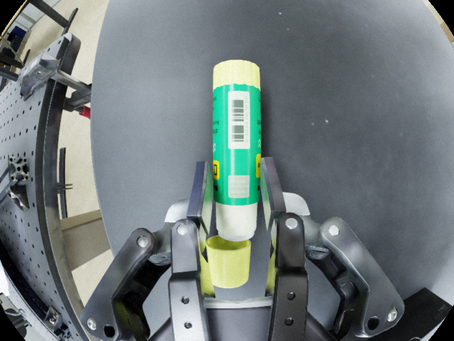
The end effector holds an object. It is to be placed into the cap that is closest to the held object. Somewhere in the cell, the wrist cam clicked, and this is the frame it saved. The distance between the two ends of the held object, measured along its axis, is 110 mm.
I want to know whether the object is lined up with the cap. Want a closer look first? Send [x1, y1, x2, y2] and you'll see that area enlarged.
[90, 80, 280, 270]
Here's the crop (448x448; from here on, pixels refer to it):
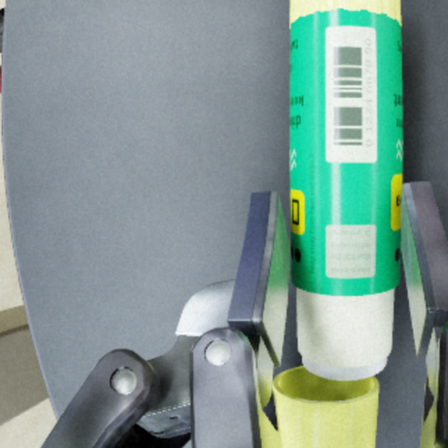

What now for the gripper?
Tilt the object's back end 7 deg away from the camera, pivoting on its leading end. Shift the object 5.2 mm left and 2.9 mm toward the camera. Then guide it straight in.
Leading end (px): [344, 361]
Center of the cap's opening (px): [325, 381]
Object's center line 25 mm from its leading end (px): [345, 279]
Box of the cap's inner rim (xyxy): [277, 365, 372, 401]
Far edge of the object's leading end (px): [343, 343]
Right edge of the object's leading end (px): [386, 361]
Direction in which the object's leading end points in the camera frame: [0.00, 0.99, 0.12]
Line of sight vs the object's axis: 63 deg
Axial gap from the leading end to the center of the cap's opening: 5.6 mm
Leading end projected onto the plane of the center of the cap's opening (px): [343, 378]
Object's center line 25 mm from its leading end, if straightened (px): [346, 277]
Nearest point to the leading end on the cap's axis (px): [326, 364]
